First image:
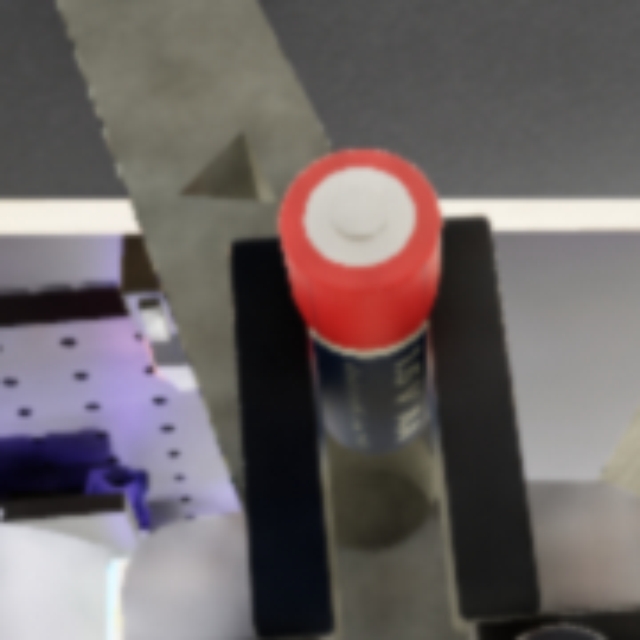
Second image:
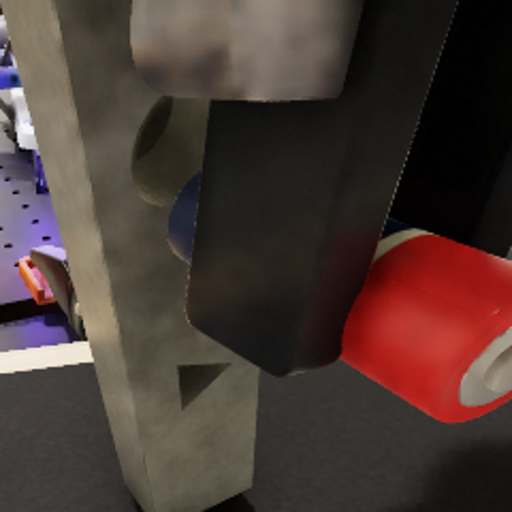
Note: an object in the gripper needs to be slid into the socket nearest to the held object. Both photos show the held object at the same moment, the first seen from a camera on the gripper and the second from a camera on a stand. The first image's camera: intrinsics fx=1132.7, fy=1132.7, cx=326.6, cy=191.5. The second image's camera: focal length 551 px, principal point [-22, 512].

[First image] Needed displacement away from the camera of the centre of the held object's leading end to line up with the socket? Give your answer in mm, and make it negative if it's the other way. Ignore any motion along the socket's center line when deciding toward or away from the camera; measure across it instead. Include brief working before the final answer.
The first image: leading end at [375, 400], socket at [367, 480]
The second image: leading end at [205, 212], socket at [183, 145]
Let g be the gap along the axis, d the offset away from the first image's camera, and s the offset to the right in the first image
s ≈ 2.2 mm
In the first image it looks 9.3 mm out along the axis: 0.36 g + 0.93 d - 0.02 s = 9.3
In the second image it looks 8.3 mm out along the axis: 0.61 g + 0.4 d - 0.68 s = 8.3
Solving: g = 12.7 mm, d = 5.1 mm
Answer: -5.1
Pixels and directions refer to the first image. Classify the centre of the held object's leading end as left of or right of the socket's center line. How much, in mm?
2.2 mm right
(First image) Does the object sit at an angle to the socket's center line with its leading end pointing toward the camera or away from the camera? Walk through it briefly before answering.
Leading end at [375, 400]
50 mm back along its center line: [359, 213]
If it were straight, that would be at [349, 161]
The difference has a component of 50.4 px toward the camera
At about 9.36 px/mm, that's 50.4 / 9.36 = 5.4 mm
Its rear end leans asin(5.4 / 50) = 6° that way, so its leading end points away from the camera
Answer: away
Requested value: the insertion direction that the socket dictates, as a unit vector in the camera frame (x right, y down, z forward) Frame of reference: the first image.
[0.08, 0.57, 0.82]
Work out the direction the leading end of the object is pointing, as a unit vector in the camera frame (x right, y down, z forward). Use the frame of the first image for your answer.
[0.06, 0.48, 0.87]
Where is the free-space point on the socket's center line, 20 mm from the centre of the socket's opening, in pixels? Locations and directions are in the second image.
[258, 191]
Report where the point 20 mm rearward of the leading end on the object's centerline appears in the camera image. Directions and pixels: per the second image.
[293, 255]
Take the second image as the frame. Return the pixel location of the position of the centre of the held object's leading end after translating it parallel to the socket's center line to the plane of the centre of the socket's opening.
[165, 183]
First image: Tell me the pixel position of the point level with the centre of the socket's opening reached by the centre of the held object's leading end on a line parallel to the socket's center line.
[379, 440]
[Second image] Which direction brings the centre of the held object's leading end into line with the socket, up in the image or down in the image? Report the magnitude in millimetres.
5.6 mm up
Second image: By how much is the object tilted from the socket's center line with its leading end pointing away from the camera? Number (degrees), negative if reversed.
4
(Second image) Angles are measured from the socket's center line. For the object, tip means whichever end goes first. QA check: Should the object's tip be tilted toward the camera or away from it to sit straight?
The tip should be tilted 4° toward the camera.
